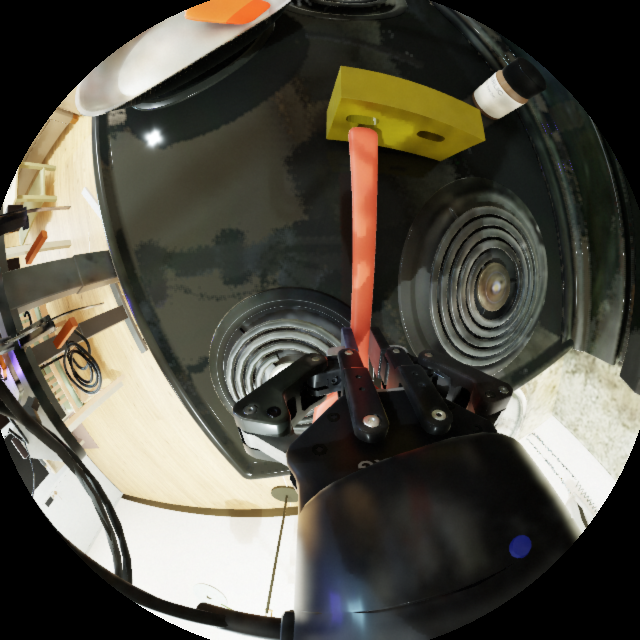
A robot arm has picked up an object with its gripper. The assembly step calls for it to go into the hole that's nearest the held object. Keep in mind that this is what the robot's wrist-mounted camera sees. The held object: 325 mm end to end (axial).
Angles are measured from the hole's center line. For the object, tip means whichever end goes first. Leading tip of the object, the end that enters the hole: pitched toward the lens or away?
Toward the lens

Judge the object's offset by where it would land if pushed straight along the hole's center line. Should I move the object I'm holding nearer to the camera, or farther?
I should move it farther.
